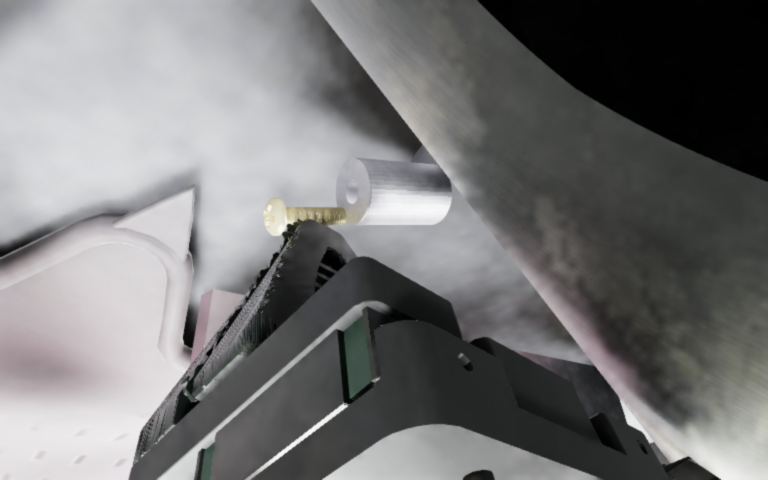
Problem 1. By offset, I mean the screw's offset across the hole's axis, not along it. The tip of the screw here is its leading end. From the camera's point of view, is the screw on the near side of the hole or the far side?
The far side.

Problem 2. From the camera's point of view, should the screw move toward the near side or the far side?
Toward the near side.

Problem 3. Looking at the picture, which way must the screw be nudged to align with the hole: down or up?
Up

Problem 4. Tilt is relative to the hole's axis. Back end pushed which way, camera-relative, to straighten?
Away from the camera.

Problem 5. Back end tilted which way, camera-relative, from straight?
Toward the camera.

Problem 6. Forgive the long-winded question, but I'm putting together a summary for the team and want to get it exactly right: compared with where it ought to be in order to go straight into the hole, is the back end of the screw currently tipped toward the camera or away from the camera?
Toward
